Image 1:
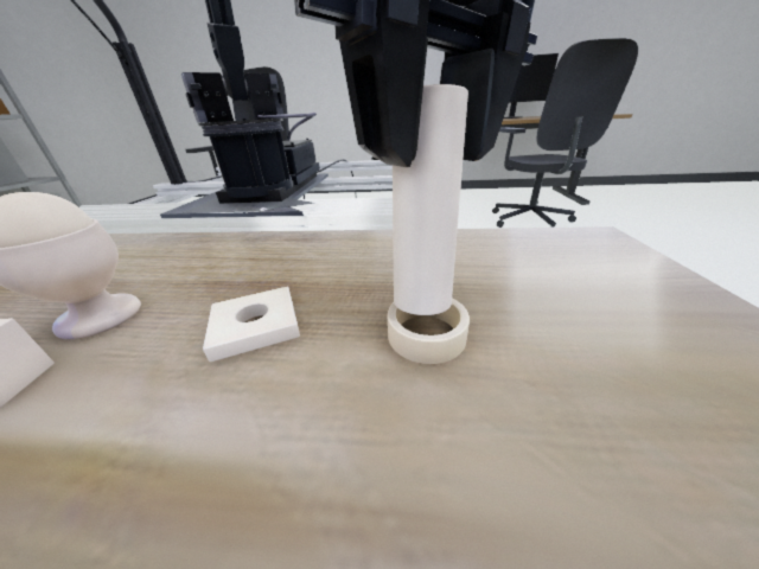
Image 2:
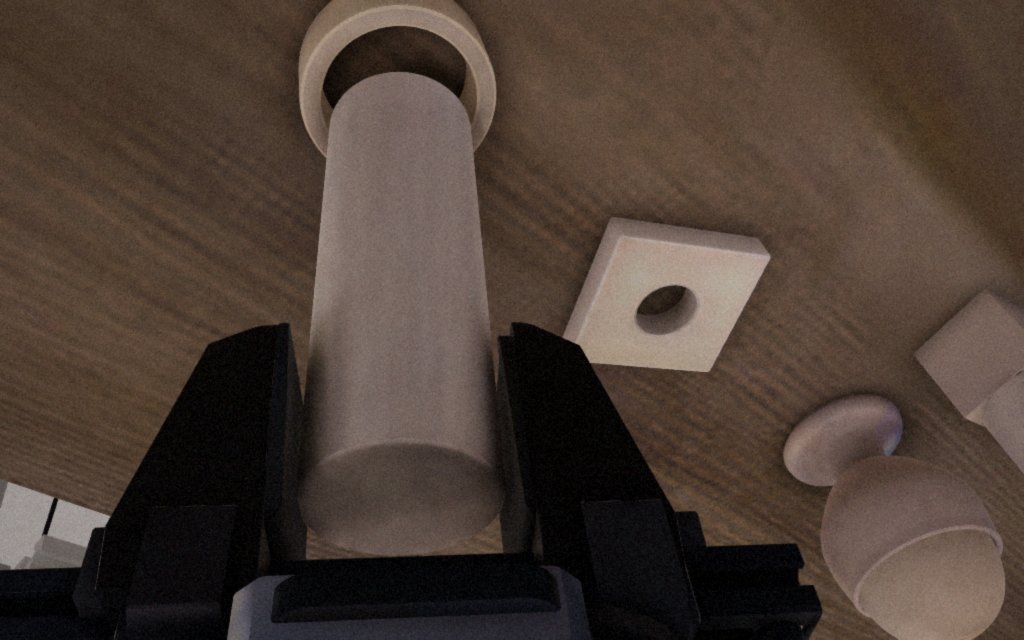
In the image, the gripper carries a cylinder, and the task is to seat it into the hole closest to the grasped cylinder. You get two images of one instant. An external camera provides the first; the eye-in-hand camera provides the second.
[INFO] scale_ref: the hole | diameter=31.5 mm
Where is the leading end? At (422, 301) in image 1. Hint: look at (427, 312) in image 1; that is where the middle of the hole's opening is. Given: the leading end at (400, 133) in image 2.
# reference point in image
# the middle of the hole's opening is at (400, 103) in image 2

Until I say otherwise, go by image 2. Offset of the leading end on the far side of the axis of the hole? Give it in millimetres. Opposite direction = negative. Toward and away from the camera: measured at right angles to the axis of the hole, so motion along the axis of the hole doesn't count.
4.6
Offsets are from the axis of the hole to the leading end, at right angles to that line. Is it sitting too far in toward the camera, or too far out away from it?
Too far out away from it
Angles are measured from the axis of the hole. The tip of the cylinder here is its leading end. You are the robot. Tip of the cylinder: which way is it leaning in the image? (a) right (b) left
a
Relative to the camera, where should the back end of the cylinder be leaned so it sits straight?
Toward the camera
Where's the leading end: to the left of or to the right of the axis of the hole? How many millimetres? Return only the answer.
left, 1.3 mm
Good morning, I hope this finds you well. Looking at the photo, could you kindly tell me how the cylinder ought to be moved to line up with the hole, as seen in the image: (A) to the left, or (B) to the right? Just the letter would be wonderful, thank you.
B
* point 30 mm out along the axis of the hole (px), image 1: (430, 259)
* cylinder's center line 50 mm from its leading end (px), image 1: (425, 200)
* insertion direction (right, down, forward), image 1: [0.05, 0.85, 0.52]
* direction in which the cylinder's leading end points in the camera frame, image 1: [0.03, 0.92, 0.39]
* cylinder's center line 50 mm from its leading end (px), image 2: (402, 302)
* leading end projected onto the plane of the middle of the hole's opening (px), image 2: (398, 124)
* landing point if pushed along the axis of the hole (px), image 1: (421, 308)
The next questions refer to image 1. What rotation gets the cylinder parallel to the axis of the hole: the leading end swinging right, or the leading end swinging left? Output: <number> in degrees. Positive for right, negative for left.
0
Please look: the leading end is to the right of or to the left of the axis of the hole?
left
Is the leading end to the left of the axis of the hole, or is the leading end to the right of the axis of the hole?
left
